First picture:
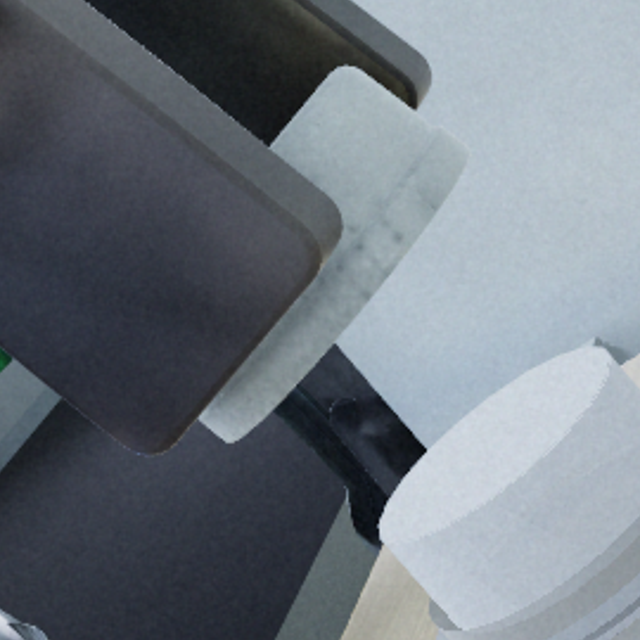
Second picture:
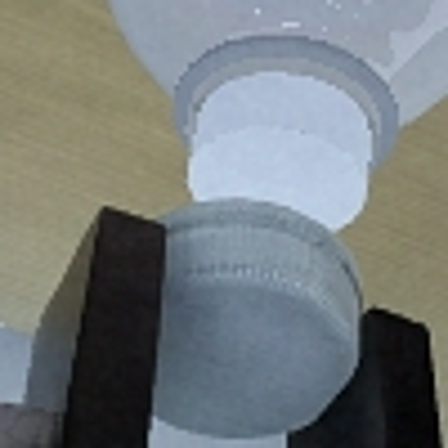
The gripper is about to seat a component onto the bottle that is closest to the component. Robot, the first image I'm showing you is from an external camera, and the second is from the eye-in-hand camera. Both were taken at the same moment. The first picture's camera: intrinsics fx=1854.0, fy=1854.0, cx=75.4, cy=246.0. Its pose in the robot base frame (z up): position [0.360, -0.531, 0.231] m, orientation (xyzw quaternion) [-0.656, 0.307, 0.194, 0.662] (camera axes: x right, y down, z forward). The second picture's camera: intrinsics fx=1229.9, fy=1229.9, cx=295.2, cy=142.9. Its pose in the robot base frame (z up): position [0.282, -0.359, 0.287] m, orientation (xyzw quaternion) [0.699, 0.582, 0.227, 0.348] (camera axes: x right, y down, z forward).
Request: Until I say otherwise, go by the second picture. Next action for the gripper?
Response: Swing the component's back end 3 degrees to the left and 10 degrees further from the camera, pivoting on its leading end. Shift the component 3 mm to the right. Then slide it straight on.
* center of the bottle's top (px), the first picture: (490, 442)
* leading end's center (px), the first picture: (348, 297)
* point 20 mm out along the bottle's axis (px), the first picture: (318, 245)
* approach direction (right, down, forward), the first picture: [0.66, 0.75, 0.05]
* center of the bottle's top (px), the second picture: (276, 187)
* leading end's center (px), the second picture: (238, 289)
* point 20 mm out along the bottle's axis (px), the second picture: (259, 325)
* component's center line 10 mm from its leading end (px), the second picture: (234, 356)
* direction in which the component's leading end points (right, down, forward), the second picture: [0.01, -0.63, 0.77]
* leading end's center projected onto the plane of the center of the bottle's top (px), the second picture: (253, 181)
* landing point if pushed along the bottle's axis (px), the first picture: (488, 457)
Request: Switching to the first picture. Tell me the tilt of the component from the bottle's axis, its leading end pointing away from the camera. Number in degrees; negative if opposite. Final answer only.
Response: -4
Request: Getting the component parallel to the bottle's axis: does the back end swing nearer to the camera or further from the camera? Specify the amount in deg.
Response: nearer, 4 degrees
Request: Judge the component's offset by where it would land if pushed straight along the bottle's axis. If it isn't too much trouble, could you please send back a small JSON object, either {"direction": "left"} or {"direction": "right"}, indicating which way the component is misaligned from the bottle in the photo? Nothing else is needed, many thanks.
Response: {"direction": "left"}
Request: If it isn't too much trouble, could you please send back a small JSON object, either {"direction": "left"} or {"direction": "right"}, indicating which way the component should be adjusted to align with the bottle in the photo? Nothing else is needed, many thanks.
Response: {"direction": "right"}
